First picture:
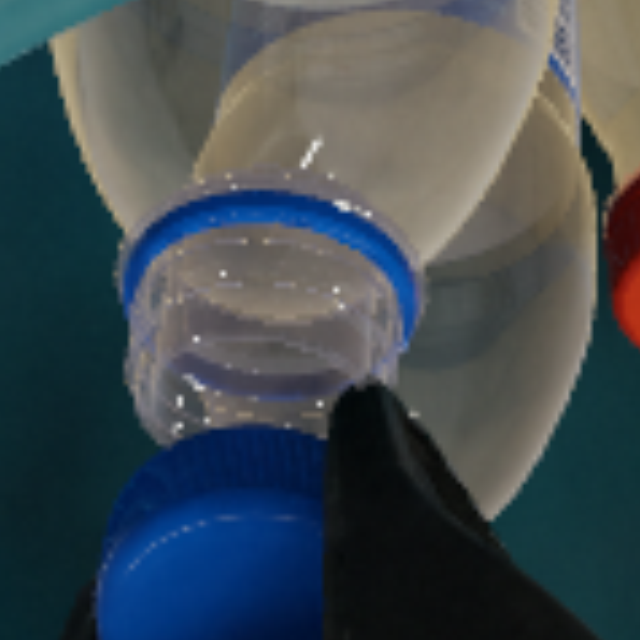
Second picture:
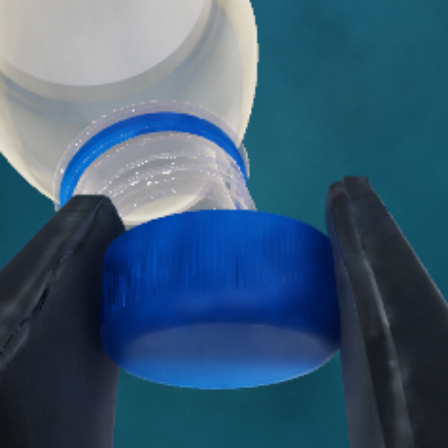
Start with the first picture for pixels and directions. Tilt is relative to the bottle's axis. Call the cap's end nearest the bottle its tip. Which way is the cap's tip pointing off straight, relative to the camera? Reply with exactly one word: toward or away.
away
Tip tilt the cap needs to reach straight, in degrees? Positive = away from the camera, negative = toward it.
-23°
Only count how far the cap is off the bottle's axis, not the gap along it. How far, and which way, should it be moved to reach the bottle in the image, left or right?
1.4 mm left
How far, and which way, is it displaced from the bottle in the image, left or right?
1.4 mm right
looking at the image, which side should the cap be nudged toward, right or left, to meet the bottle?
left
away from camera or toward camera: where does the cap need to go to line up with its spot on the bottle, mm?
toward camera, 8.4 mm
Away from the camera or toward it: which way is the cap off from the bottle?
away
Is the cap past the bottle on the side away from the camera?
Yes
